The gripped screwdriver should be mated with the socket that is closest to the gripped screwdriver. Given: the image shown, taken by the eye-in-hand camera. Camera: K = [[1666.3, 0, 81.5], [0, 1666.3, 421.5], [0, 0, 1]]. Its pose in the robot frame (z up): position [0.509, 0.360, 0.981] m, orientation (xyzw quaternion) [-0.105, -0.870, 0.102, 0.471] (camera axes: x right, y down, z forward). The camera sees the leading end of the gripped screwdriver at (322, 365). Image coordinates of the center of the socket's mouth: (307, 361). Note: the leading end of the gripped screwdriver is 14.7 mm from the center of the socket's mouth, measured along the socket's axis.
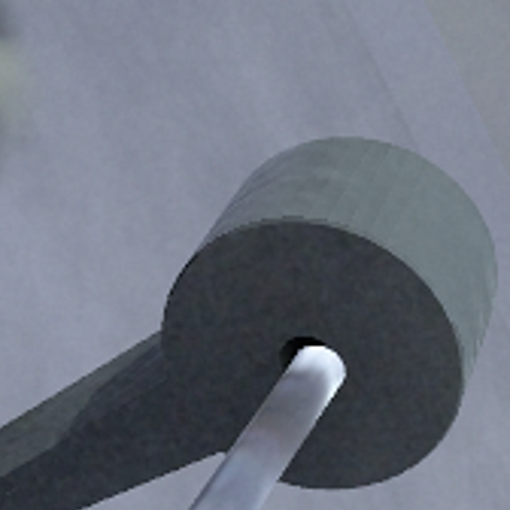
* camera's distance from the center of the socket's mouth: 19.4 cm
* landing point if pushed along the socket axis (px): (353, 301)
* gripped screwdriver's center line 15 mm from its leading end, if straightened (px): (285, 439)

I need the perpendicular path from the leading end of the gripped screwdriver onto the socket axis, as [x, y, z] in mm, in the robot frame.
[-2.3, 4.6, -8.5]

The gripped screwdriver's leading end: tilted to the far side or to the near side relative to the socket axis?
near side

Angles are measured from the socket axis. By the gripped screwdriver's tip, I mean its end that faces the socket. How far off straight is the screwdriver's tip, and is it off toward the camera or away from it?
3°, toward the camera

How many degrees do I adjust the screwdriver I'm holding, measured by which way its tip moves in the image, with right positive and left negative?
-5°

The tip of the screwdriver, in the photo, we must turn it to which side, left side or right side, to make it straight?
left

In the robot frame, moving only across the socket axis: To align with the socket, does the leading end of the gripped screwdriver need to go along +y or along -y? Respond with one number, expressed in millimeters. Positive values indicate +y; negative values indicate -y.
4.6

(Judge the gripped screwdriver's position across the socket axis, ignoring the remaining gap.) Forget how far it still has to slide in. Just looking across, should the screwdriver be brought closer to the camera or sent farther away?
farther away

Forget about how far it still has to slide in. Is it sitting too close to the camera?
Yes

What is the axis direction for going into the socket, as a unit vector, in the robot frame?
[-0.89, -0.45, 0.00]
